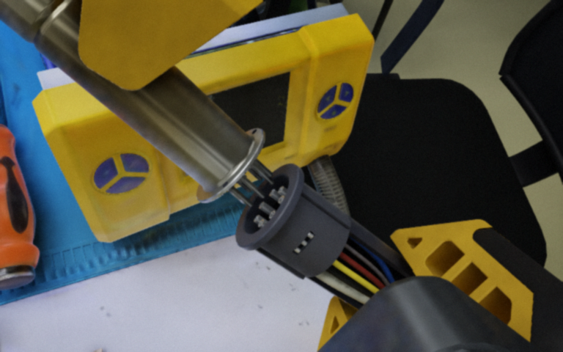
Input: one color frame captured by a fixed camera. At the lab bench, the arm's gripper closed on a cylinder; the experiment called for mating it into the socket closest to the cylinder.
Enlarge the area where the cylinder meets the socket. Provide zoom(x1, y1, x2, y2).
zoom(100, 80, 300, 280)
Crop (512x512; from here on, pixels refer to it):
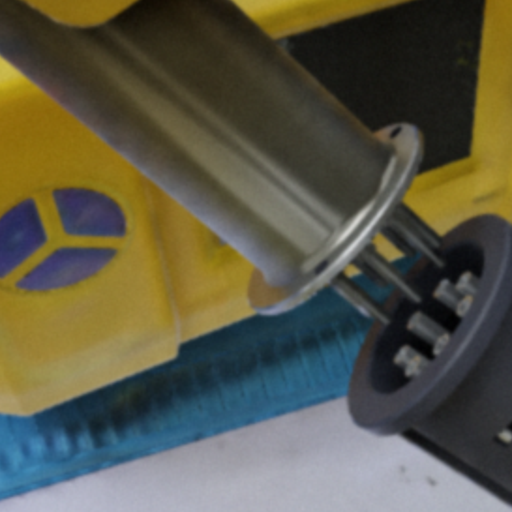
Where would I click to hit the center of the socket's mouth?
(423, 315)
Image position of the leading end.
(410, 283)
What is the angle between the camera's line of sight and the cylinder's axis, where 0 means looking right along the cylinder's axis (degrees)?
67°
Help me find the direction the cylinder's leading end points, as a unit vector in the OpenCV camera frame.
[0.67, 0.63, 0.40]
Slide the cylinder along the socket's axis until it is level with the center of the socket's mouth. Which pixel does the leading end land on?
(419, 290)
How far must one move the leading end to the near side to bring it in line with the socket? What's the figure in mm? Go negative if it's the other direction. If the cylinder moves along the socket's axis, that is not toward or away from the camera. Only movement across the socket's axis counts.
6.4
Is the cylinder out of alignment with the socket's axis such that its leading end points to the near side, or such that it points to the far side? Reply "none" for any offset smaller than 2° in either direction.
far side
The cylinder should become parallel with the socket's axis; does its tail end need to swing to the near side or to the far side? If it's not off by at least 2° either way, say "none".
far side
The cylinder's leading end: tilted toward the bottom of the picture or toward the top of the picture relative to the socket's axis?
down
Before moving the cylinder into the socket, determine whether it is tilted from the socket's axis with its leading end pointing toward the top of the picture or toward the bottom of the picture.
down
